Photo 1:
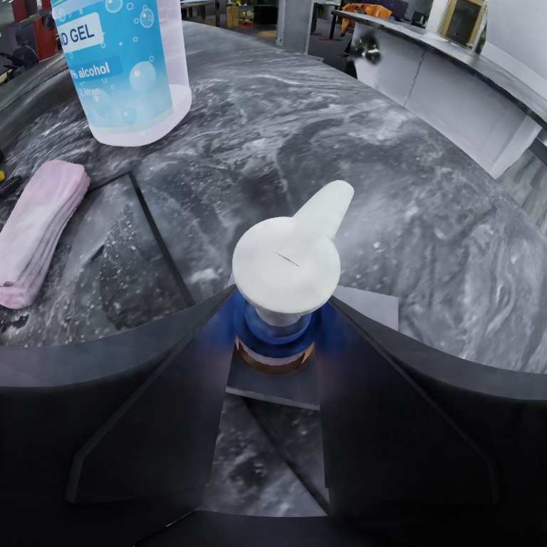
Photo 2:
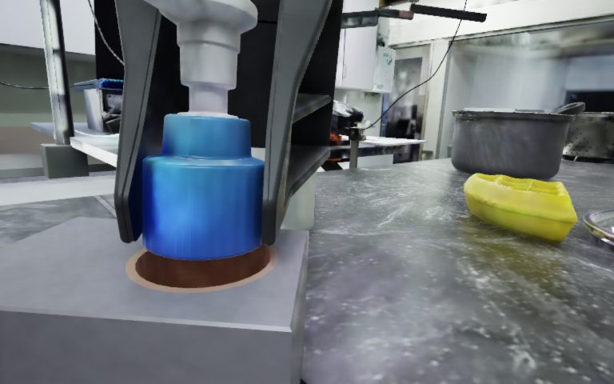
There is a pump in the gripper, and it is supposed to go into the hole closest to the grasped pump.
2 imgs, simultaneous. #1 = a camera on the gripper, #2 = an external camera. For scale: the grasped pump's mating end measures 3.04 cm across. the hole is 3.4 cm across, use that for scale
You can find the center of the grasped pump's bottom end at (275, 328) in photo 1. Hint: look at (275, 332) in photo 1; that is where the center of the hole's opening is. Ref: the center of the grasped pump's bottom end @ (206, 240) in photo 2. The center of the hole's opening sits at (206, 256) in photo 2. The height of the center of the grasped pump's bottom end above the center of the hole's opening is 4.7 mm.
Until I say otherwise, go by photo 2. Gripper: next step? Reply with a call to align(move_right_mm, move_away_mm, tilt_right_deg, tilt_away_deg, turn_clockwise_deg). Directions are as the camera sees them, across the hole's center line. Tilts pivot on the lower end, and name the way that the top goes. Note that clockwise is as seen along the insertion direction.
align(-0.1, 0.3, -2, -3, 0)
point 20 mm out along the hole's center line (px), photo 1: (279, 316)
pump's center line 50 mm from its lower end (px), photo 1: (285, 273)
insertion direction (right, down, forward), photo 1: [-0.06, 0.48, 0.87]
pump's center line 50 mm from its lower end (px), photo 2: (207, 38)
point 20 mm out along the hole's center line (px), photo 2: (204, 182)
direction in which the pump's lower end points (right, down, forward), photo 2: [-0.05, 0.98, 0.17]
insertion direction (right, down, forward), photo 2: [-0.04, 0.97, 0.22]
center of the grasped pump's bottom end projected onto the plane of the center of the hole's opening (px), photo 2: (207, 257)
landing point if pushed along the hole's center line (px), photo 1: (275, 332)
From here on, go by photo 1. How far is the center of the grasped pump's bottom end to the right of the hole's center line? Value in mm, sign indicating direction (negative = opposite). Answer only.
-0.2
